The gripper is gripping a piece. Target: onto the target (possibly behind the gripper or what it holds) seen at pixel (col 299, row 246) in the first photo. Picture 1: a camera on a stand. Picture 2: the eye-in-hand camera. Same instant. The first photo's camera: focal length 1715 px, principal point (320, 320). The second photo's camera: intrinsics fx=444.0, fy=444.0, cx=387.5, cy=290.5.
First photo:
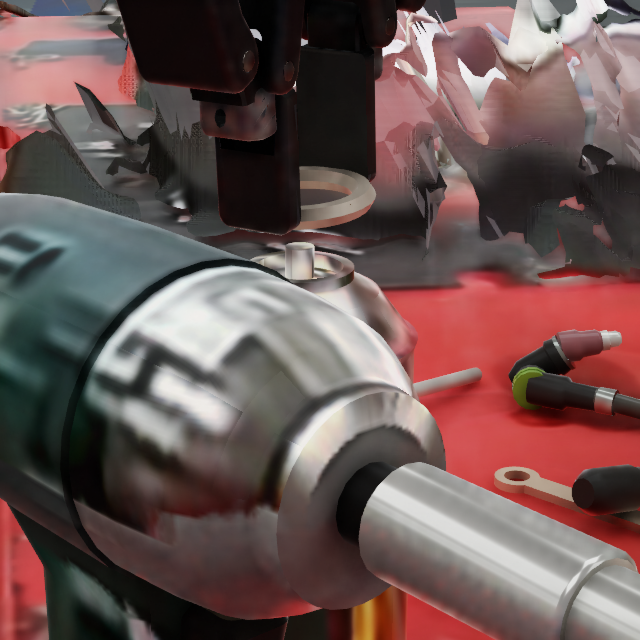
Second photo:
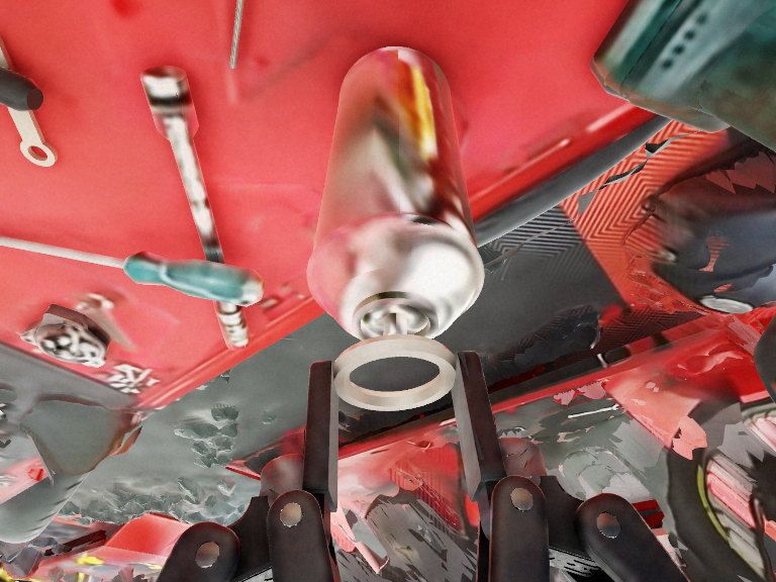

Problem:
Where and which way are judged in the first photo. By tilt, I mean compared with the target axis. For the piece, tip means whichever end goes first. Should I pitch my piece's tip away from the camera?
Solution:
No.

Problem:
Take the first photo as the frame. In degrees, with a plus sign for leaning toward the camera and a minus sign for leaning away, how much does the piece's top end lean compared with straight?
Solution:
+3°

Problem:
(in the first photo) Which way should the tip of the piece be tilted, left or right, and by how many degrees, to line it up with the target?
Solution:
Left, 3 degrees
